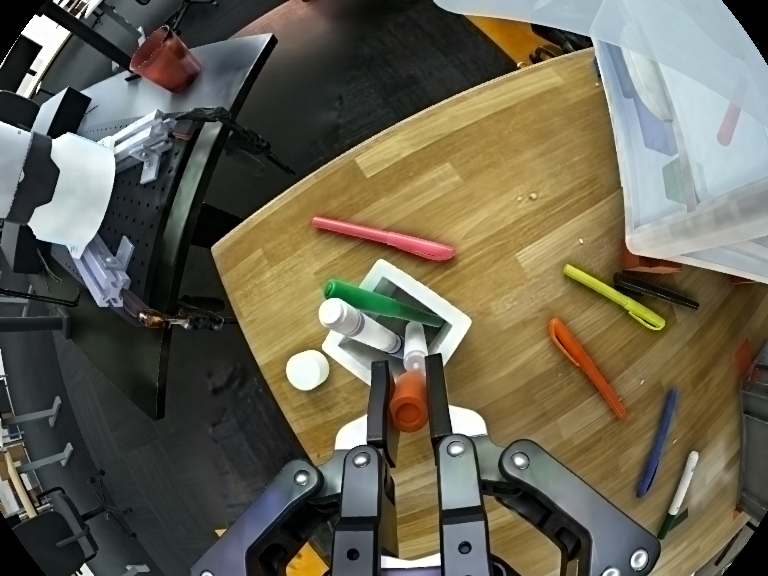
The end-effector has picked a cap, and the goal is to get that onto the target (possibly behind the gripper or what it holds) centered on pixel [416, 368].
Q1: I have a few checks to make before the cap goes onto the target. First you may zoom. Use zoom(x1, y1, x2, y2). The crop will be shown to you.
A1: zoom(360, 340, 460, 440)
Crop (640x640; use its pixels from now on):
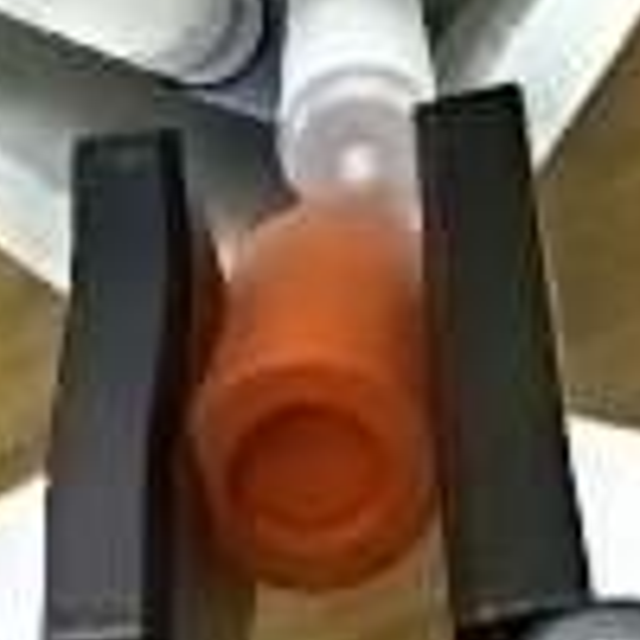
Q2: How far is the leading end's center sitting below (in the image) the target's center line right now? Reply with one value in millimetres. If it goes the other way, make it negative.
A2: 4.4
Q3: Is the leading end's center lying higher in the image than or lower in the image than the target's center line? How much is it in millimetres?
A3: lower, 4.4 mm
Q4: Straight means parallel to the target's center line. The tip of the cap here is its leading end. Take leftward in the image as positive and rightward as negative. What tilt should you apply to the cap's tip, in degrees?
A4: -2°
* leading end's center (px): (335, 304)
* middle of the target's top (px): (360, 182)
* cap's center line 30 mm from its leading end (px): (312, 459)
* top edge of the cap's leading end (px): (337, 197)
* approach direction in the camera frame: [0.17, 0.05, 0.98]
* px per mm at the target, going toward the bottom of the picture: 12.0
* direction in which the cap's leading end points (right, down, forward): [0.13, 0.03, 0.99]
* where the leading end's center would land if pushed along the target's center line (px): (355, 234)
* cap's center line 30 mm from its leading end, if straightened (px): (294, 448)
